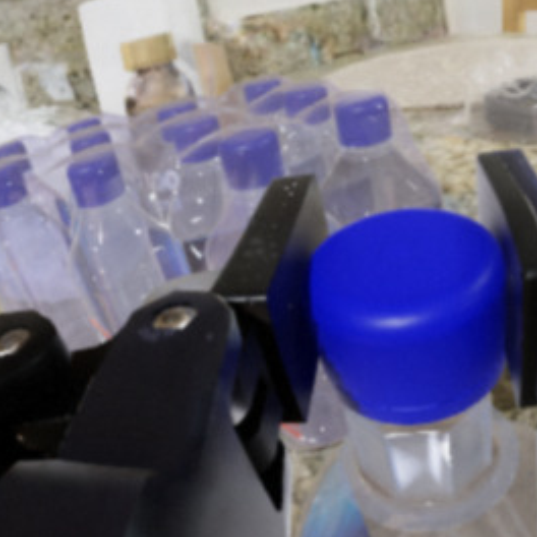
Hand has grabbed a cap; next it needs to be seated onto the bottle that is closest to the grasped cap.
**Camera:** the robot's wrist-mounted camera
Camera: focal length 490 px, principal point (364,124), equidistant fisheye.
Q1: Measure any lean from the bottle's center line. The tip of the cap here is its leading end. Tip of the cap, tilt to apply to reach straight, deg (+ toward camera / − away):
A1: 3.1°
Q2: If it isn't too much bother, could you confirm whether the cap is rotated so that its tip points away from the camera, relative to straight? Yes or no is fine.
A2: Yes
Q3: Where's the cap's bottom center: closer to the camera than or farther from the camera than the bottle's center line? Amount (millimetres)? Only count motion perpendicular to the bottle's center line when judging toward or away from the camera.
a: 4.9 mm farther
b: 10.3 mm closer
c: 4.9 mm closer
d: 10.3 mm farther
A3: a
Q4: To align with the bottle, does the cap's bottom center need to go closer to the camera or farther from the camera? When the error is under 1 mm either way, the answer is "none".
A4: closer
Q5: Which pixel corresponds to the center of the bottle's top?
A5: (417,386)
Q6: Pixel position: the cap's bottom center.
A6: (415,353)
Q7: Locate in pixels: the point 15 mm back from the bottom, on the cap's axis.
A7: (404,282)
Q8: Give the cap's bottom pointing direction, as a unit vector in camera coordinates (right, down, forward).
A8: [0.17, 0.93, 0.33]
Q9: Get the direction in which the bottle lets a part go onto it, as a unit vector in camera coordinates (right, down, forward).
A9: [0.15, 0.95, 0.28]
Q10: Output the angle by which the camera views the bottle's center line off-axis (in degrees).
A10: 42.8
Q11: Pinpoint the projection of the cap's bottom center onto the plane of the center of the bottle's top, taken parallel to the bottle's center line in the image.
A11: (417,365)
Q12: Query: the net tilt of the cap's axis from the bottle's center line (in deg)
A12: 3.3
